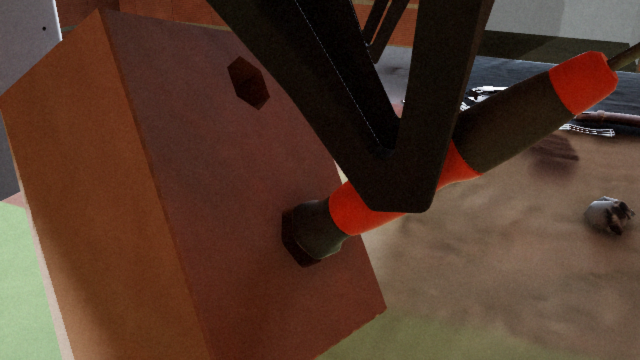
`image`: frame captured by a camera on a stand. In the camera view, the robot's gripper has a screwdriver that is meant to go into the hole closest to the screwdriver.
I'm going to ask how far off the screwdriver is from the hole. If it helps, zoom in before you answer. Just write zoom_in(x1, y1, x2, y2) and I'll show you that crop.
zoom_in(210, 50, 490, 330)
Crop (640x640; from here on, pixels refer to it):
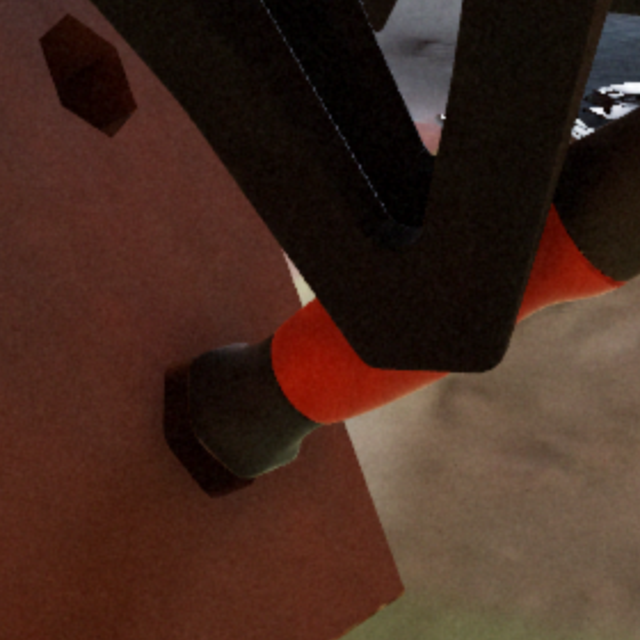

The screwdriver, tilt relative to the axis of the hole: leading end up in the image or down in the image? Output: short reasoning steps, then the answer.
Leading end at [223, 420]
50 mm back along its center line: [562, 232]
If it were straight, that would be at [600, 281]
The difference has a component of 58.9 px up in the image
At about 10.04 px/mm, that's 58.9 / 10.04 = 5.9 mm
Its rear end leans asin(5.9 / 50) = 7° that way, so its leading end points down in the image
Answer: down

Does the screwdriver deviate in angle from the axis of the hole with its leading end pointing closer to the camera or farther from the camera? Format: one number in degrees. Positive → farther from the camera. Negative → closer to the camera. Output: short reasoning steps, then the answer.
If it were straight, the screwdriver would be seen about 54° from end-on
It's seen about 50° from end-on
Its rear end leans 54 - 50 = 4° closer to the camera, so its leading end points farther from the camera
Answer: 4

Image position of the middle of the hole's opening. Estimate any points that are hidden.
[211, 424]

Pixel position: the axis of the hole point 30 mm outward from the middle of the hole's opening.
[417, 348]

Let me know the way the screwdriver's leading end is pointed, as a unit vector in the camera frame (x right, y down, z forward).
[-0.68, 0.43, 0.59]

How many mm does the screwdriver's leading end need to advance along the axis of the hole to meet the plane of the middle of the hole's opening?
1.7 mm

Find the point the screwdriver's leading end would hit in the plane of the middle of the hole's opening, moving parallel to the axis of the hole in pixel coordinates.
[212, 424]

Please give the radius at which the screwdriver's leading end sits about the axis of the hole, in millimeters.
0.3
